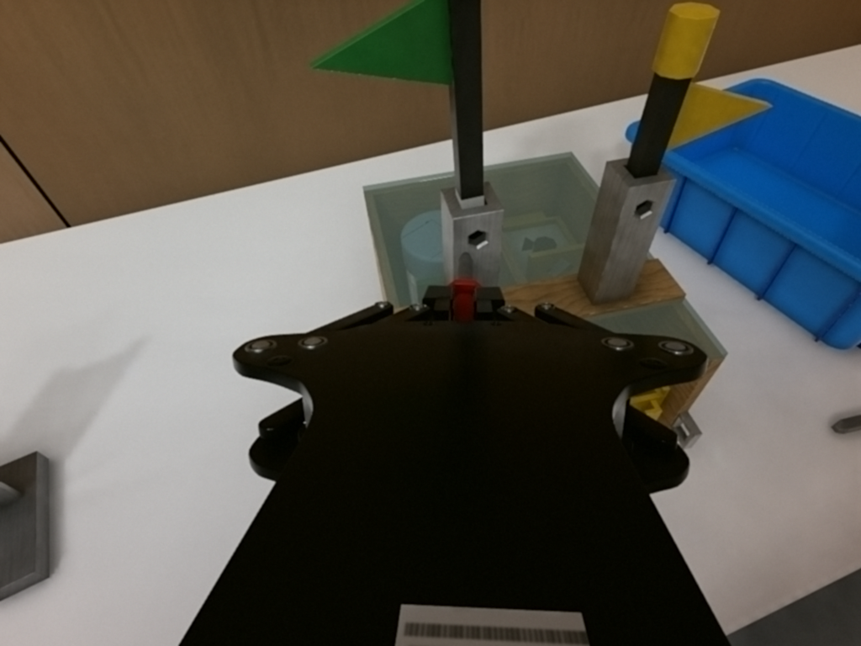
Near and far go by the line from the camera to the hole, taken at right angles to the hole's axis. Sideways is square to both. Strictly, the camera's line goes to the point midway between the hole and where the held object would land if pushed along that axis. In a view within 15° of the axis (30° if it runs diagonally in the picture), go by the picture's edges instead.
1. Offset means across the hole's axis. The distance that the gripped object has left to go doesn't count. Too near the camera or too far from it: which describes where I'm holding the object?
Too far from it.
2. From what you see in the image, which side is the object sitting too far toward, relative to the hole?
The left
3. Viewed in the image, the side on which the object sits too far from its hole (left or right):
Left
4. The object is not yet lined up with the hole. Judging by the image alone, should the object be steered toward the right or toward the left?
Toward the right
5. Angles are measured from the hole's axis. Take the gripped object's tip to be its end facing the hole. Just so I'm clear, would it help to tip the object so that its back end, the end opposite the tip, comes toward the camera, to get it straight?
No
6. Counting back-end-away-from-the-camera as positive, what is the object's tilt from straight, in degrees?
-14 degrees
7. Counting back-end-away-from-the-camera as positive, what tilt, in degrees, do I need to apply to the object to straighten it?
14 degrees
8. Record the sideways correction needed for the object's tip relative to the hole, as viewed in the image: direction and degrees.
Left, 12°
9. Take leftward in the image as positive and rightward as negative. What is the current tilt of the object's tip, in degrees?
-12°
